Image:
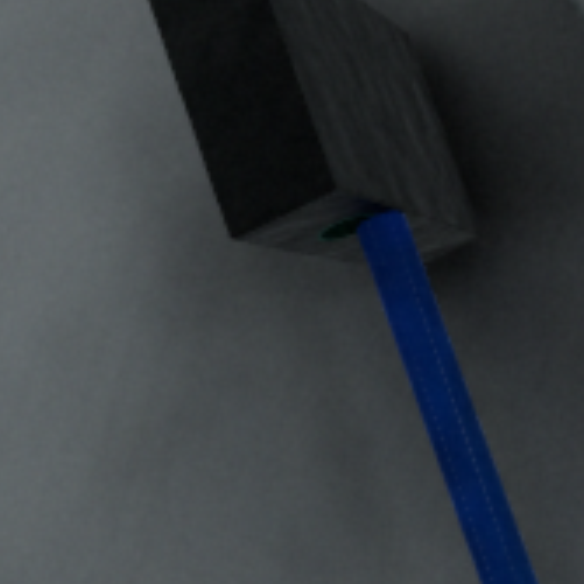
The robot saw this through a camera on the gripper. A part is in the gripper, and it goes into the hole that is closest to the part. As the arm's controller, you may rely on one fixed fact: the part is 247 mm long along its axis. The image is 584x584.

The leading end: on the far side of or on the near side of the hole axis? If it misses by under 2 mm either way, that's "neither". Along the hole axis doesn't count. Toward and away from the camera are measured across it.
neither

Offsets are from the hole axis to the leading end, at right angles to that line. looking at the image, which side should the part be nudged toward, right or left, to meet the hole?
left

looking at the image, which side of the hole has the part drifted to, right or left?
right

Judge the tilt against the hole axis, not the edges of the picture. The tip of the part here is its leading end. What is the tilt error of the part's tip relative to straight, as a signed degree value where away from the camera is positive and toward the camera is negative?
+5°

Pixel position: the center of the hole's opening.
(348, 227)

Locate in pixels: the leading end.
(380, 223)

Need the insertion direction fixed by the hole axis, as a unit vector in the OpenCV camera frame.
[-0.34, -0.93, 0.11]

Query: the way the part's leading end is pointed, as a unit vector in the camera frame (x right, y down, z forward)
[-0.35, -0.92, 0.19]

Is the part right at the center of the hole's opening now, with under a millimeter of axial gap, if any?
Yes

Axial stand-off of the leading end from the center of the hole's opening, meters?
0.0008 m

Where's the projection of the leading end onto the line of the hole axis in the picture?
(350, 232)

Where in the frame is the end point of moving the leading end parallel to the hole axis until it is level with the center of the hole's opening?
(379, 218)
